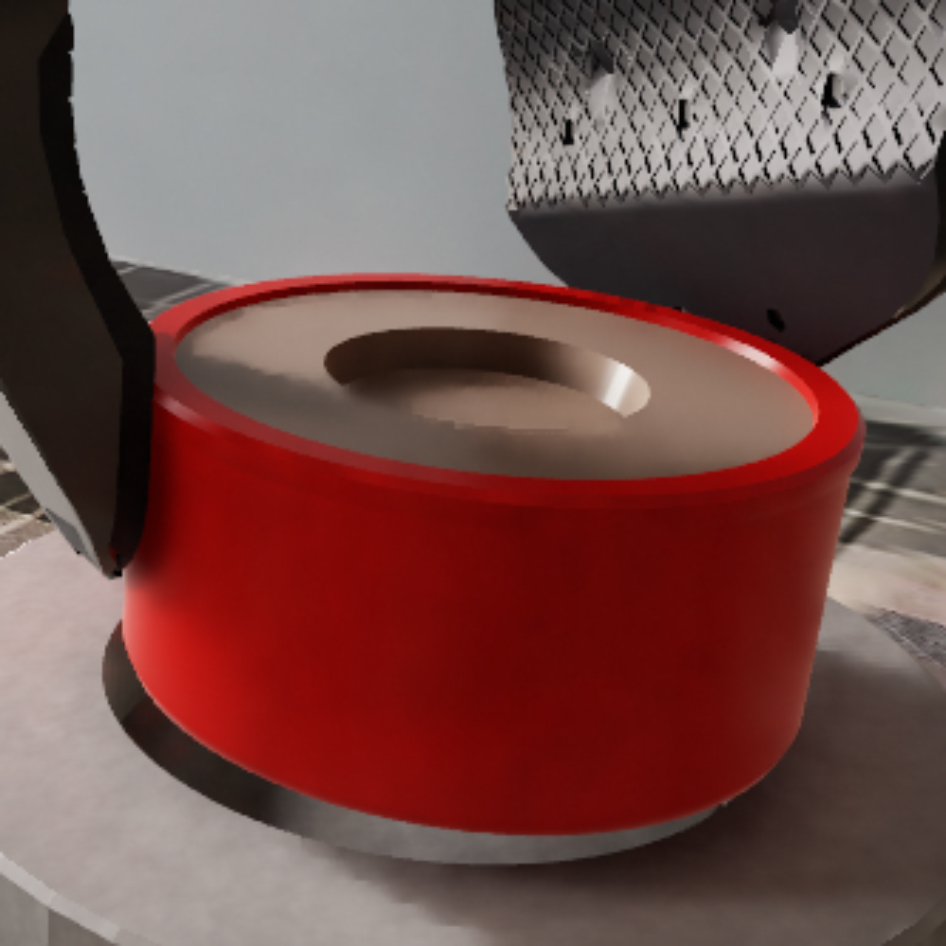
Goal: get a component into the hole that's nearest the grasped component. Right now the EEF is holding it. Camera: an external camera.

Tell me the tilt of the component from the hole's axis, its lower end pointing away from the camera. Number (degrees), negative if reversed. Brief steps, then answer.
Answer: If it were straight, the component would be seen about 62° from end-on
It's seen about 63° from end-on
Its rear end leans 63 - 62 = 1° further from the camera, so its lower end points nearer to the camera
=> -1
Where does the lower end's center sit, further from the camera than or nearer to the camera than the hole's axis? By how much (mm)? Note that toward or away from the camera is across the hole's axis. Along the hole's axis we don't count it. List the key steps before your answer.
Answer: Lower end at [450, 660], hole at [425, 672]
Gap along the axis ≈ 3.2 mm
Pushed straight in, it lands at [447, 695]
Its miss has a component of 20.7 px nearer to the camera
Scale that way ≈ 6.02 px/mm
Offset = 20.7 / 6.02 = 3.4 mm
=> 3.4 mm nearer
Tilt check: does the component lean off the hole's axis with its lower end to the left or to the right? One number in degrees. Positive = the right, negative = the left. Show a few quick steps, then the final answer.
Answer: Lower end at [450, 660]
20 mm back along its center line: [478, 421]
If it were straight, that would be at [472, 422]
The difference has a component of 6.4 px to the right
At about 13.64 px/mm, that's 6.4 / 13.64 = 0.5 mm
Its rear end leans asin(0.5 / 20) = 1° that way, so its lower end points to the left
=> -1
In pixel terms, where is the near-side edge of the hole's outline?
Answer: [406, 858]
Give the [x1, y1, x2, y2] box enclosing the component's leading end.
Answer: [124, 530, 792, 847]
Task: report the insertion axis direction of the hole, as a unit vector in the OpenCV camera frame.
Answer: [-0.02, 0.93, 0.36]
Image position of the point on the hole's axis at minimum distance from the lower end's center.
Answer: [428, 637]
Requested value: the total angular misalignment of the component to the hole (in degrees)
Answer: 2
